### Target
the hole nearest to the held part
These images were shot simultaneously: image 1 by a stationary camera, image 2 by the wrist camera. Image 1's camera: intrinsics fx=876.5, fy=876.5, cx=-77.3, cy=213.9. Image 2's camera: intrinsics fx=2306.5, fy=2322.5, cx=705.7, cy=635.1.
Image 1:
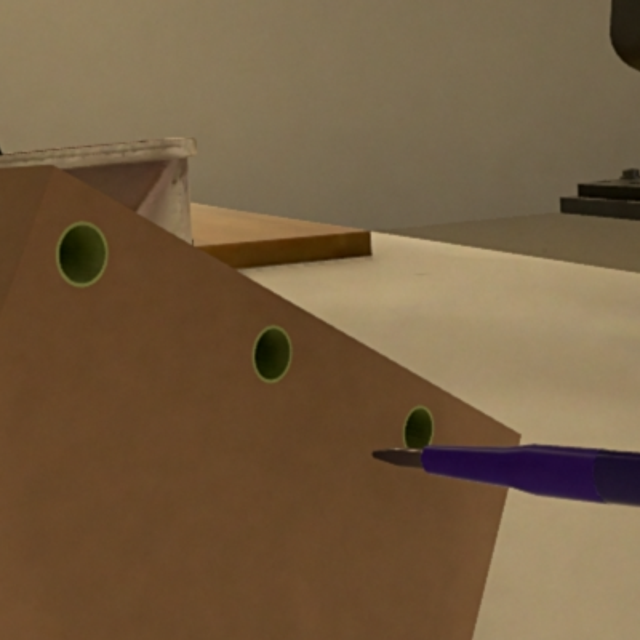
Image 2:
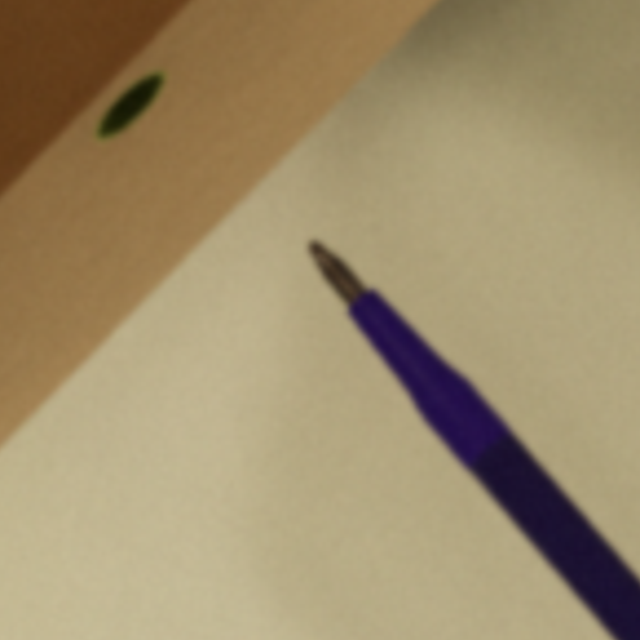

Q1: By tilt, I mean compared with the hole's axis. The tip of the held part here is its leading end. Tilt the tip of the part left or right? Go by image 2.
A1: Left

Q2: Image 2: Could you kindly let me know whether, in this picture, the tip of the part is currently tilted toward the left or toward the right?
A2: The tip is tilted toward the right.

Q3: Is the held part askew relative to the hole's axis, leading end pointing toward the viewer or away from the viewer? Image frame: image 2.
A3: Away

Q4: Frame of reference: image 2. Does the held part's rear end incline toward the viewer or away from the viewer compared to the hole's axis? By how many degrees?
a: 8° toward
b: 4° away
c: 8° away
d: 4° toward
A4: a

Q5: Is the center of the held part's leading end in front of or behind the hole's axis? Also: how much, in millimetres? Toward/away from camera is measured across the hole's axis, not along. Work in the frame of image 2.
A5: Behind, 7.4 mm

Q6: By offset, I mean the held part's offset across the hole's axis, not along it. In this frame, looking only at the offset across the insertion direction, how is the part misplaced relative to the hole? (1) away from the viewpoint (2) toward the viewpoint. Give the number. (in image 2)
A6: 1

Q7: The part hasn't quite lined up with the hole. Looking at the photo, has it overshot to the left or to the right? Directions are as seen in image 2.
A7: It has overshot to the right.

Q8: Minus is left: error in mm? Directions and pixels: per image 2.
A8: 2.2 mm
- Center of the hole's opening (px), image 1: (272, 354)
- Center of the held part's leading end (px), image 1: (374, 454)
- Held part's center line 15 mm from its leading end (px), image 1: (543, 470)
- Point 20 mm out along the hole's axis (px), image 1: (454, 387)
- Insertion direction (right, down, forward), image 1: [-0.47, -0.01, 0.88]
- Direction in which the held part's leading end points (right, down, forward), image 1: [-0.48, 0.15, 0.87]
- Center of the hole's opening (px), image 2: (130, 105)
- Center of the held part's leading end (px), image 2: (311, 243)
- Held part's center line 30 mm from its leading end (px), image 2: (591, 567)
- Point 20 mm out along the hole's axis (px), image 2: (344, 324)
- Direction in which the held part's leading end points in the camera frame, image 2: [-0.65, -0.75, 0.11]
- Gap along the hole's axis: 13.2 mm
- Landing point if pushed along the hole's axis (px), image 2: (176, 105)
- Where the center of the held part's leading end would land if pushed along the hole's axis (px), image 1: (262, 424)
